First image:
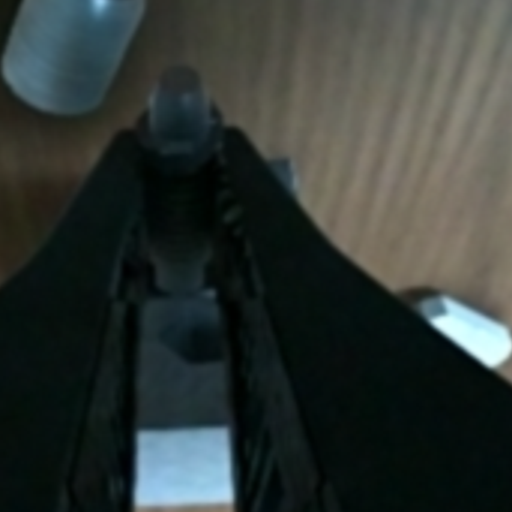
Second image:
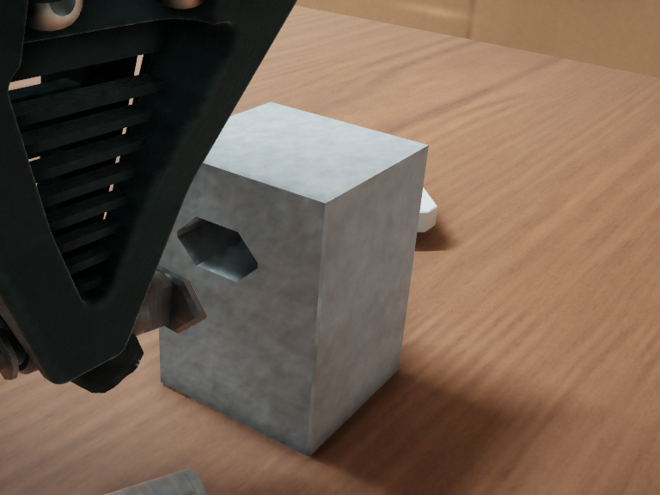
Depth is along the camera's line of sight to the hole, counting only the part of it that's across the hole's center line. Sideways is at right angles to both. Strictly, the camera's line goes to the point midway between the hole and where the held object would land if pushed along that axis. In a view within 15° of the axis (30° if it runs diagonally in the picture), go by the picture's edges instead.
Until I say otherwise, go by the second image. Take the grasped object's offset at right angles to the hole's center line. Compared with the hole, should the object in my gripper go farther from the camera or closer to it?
It should go farther from the camera.

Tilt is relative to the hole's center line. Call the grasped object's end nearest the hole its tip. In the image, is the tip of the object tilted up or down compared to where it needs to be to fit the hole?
down

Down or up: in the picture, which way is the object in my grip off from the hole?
down

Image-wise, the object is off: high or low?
Low
